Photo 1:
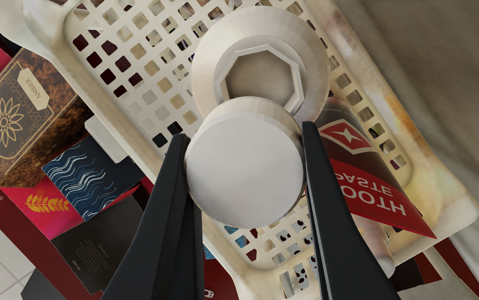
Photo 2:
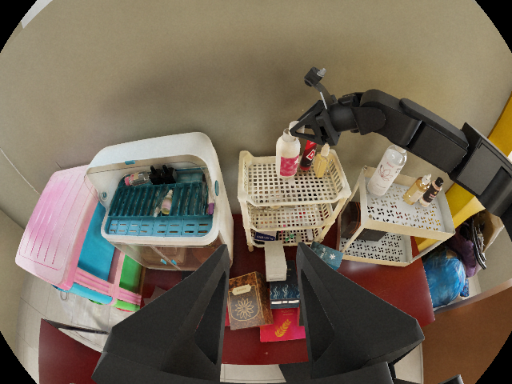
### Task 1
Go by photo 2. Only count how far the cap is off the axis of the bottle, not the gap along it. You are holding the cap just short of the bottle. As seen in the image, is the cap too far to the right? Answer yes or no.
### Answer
Yes
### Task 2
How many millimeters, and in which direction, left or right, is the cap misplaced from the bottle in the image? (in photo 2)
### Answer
15.2 mm, right
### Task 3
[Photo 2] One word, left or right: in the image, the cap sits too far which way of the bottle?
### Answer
right
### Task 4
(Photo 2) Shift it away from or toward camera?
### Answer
Away
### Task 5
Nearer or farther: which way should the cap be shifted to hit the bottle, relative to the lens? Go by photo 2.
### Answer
Farther
